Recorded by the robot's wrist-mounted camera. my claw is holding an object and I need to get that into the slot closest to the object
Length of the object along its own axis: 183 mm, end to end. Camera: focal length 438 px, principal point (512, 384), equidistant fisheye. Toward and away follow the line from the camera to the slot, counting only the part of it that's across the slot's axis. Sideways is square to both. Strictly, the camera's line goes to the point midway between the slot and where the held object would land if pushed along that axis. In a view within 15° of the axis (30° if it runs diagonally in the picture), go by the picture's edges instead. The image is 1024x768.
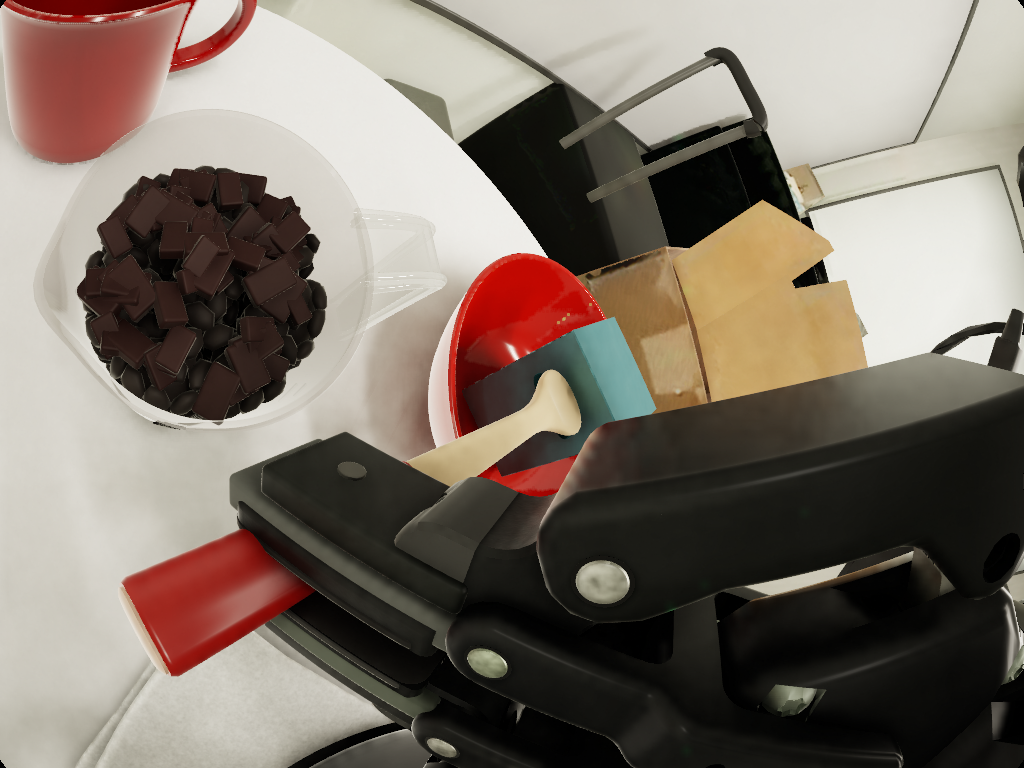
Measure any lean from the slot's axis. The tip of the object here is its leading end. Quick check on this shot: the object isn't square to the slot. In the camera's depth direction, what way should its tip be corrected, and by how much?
Toward the camera, 14°
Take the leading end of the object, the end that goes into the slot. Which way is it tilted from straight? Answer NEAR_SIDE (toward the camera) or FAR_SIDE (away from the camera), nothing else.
FAR_SIDE
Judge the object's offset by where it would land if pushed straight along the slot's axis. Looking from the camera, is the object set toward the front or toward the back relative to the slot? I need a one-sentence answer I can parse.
It is set toward the front.
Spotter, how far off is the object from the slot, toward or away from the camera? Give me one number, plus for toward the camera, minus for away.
+12.7 mm
